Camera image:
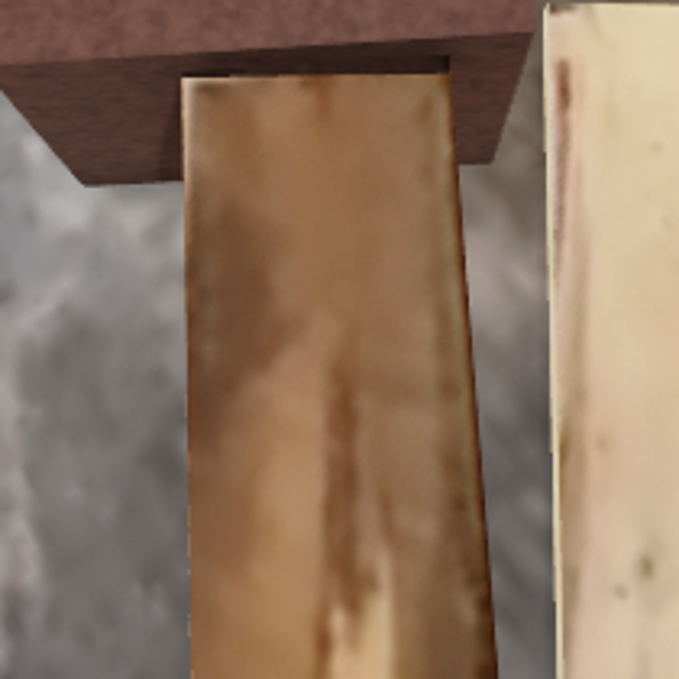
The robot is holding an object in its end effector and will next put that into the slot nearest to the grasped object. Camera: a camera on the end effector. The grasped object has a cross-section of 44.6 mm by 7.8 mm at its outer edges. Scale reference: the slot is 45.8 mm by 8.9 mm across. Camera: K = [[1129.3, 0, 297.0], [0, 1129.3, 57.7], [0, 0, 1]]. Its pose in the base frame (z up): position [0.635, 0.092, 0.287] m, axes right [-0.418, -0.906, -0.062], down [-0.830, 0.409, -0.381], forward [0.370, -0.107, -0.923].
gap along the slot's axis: 2.2 mm
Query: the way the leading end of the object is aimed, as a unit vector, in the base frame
[0.92, -0.39, 0.00]
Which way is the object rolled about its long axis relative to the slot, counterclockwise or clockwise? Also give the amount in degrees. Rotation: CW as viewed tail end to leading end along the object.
clockwise, 2.9°
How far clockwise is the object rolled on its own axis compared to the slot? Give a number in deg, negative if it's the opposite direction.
2.9
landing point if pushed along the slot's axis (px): (315, 68)
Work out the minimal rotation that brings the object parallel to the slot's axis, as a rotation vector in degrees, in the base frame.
[0, 0, 0]
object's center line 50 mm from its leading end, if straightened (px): (332, 386)
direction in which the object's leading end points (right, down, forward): [-0.04, -0.92, 0.38]
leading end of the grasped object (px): (316, 80)
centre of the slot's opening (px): (315, 72)
